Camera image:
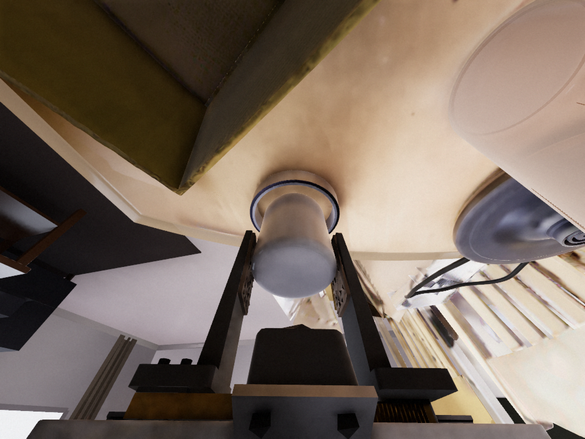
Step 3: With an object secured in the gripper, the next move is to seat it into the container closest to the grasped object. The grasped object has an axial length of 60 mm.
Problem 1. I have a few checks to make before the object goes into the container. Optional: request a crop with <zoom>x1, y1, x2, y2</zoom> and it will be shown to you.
<zoom>190, 120, 370, 300</zoom>
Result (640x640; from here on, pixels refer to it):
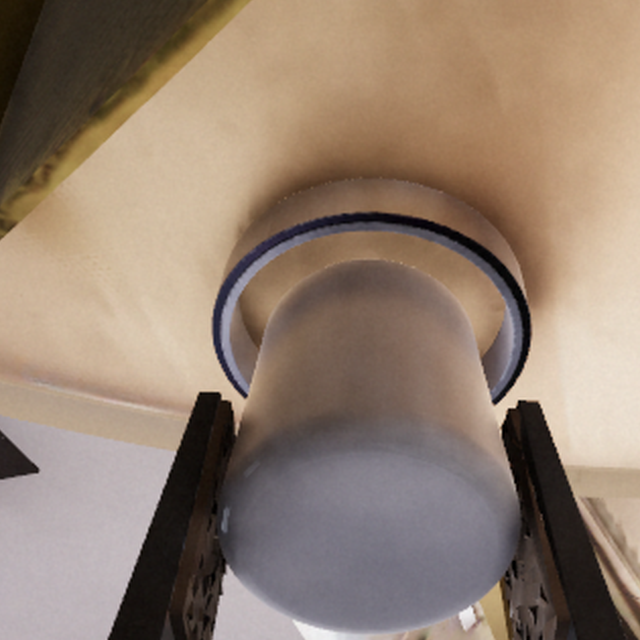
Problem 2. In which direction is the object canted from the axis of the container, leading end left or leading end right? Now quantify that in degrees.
1 deg left
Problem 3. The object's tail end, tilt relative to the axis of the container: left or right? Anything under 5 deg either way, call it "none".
none
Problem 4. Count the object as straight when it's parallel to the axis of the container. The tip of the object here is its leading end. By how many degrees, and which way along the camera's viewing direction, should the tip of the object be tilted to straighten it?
11° toward the camera
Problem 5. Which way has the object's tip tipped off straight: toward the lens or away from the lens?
Away from the lens, by 11°.
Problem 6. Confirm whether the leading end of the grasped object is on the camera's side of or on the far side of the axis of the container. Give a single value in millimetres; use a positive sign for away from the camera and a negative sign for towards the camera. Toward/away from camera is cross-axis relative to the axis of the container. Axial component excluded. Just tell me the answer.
-6.0
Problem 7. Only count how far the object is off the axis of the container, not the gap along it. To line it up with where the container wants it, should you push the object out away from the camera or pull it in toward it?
Push out
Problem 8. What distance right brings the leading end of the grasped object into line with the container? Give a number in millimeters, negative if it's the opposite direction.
0.4
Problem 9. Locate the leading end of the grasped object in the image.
(368, 352)
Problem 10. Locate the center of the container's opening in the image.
(370, 349)
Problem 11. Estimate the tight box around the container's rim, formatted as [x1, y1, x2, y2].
[230, 232, 510, 437]
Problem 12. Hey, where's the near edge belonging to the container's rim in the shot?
(374, 230)
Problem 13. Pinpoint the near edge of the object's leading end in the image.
(371, 256)
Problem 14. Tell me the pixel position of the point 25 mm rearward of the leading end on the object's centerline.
(368, 417)
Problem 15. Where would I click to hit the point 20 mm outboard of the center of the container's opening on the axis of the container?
(369, 409)
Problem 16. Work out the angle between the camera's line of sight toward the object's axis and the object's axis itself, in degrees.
33
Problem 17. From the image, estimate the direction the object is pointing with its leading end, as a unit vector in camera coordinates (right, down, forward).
[0.01, -0.55, 0.84]
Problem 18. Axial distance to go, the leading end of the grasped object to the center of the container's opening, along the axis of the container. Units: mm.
7.3 mm
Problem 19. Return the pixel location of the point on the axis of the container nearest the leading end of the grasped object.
(370, 370)
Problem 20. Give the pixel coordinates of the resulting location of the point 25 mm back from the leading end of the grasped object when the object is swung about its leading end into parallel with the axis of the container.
(366, 433)
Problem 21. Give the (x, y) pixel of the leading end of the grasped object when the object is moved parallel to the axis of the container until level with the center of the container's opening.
(369, 331)
